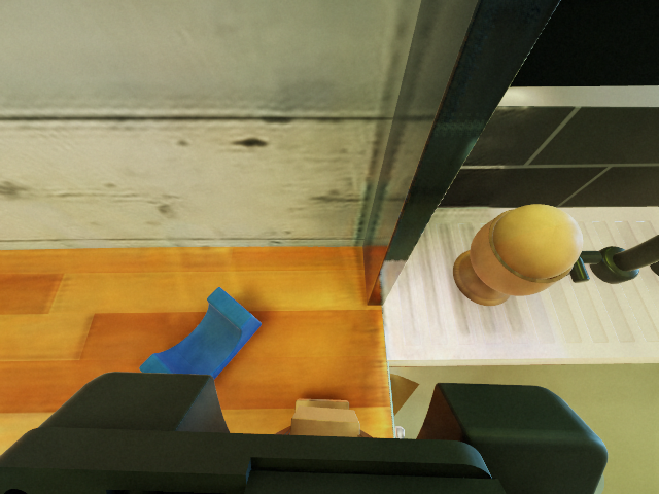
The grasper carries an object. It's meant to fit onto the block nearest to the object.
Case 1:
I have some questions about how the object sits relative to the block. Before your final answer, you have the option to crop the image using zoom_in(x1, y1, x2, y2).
zoom_in(250, 364, 380, 494)
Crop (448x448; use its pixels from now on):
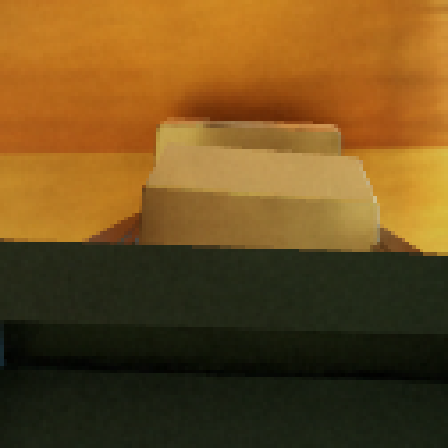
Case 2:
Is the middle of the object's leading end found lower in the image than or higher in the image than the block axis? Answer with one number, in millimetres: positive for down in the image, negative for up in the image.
2.3
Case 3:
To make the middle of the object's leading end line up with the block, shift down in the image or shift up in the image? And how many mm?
Up, 2.3 mm
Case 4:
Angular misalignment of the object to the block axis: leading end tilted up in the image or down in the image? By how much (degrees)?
Hard to tell from this view: probably between 30.0° up and 1.0° up. A closer look or another angle would help.
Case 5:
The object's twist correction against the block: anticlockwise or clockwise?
The twist correction is anticlockwise.
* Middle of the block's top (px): [245, 231]
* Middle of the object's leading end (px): [255, 261]
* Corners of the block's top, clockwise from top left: [154, 122], [344, 129], [343, 349], [139, 341]
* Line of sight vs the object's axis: 14.1°
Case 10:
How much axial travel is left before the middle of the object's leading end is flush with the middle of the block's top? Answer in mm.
Can't tell exactly when looking along the axis: roughly 3 to 23 mm. A side view would help.
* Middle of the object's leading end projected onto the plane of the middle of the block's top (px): [256, 248]
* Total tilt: 5.3°
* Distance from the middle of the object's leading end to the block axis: 2.9 mm
